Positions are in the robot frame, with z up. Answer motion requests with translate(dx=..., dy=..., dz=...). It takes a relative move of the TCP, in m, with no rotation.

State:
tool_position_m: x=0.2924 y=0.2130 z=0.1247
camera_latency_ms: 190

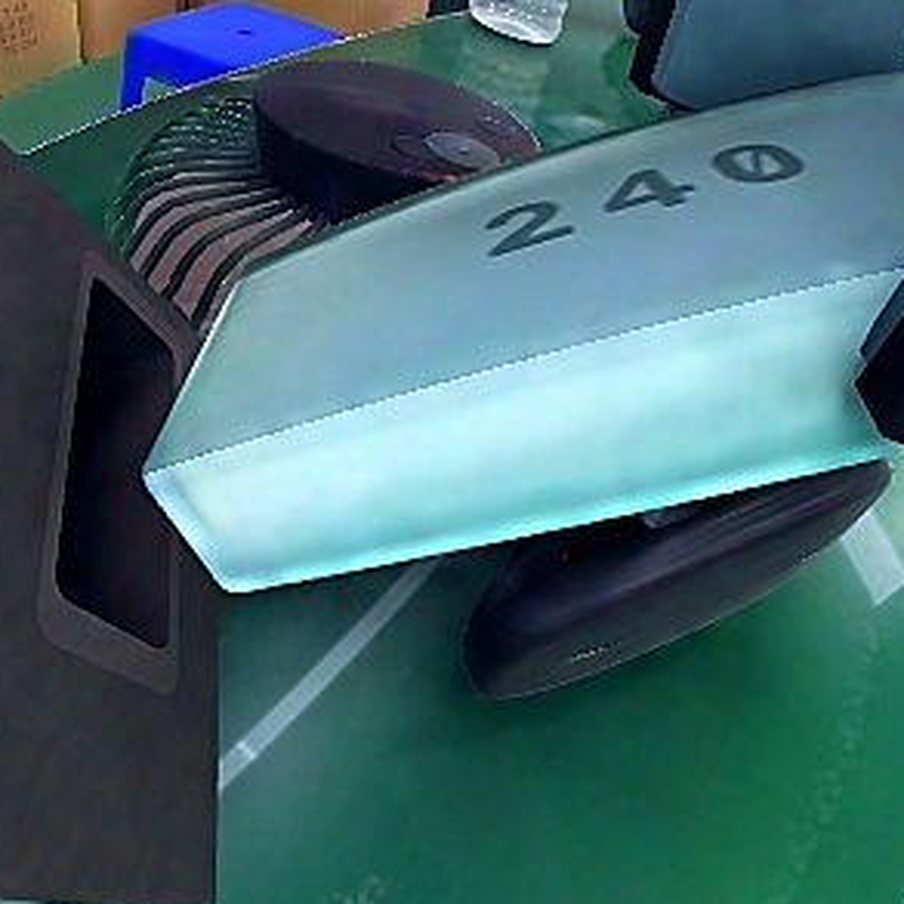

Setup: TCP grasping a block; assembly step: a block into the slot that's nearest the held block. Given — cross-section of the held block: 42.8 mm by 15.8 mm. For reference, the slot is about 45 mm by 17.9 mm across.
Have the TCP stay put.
translate(dx=0.0000, dy=0.0000, dz=0.0000)
